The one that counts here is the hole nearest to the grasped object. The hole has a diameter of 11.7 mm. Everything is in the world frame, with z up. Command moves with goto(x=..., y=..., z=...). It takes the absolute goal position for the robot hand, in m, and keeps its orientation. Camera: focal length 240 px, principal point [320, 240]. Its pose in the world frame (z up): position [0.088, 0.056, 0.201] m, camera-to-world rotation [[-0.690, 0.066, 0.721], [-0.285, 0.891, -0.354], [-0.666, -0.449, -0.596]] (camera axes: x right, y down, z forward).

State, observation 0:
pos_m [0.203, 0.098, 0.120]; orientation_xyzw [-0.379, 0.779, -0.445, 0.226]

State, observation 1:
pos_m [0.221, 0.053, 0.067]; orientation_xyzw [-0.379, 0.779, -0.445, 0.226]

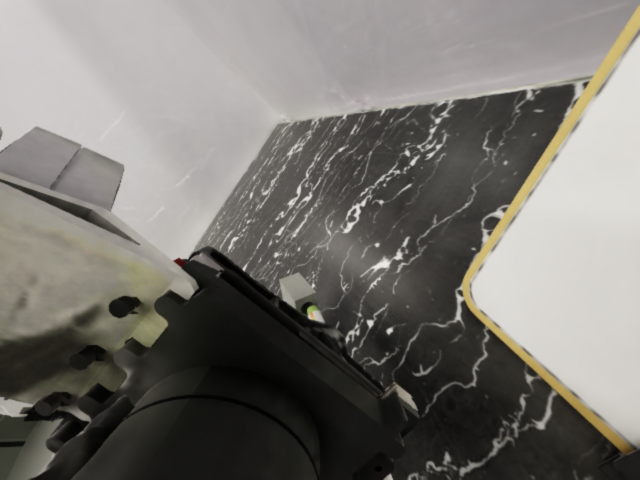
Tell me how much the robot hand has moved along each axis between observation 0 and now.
[0.018, -0.045, -0.053]

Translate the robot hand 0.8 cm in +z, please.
goto(x=0.221, y=0.053, z=0.075)

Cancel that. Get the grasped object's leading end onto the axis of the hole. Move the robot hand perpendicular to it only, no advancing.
goto(x=0.222, y=0.054, z=0.069)

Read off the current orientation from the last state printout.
[-0.379, 0.779, -0.445, 0.226]
